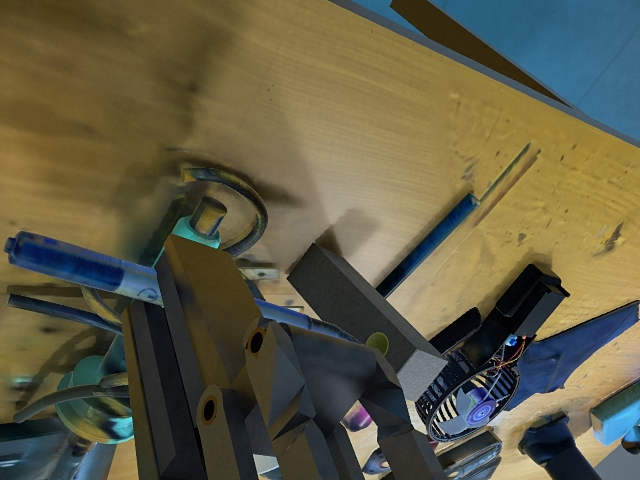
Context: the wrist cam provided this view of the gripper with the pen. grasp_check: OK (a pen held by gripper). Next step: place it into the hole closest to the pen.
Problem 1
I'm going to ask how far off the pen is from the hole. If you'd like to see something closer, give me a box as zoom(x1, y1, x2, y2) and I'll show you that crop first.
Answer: zoom(330, 310, 430, 410)
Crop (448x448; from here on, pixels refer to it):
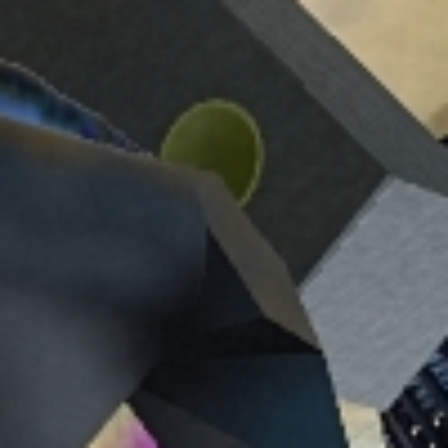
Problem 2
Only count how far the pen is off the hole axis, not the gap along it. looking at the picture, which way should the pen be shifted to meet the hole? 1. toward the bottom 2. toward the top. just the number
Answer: 2
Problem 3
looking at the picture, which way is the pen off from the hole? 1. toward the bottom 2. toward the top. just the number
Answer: 1
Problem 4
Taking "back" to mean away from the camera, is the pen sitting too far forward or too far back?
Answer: too far forward
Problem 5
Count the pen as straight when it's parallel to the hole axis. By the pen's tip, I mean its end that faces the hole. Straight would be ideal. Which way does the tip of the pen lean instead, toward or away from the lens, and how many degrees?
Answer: Toward the lens, 11°
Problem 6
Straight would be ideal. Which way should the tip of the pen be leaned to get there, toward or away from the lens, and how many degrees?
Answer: Away from the lens, 11°
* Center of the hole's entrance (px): (210, 161)
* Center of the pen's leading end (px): (147, 160)
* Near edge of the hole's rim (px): (254, 177)
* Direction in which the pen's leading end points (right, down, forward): [0.77, 0.31, 0.56]
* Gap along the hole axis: 19.6 mm
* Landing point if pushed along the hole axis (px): (277, 207)
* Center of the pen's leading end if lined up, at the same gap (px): (79, 113)
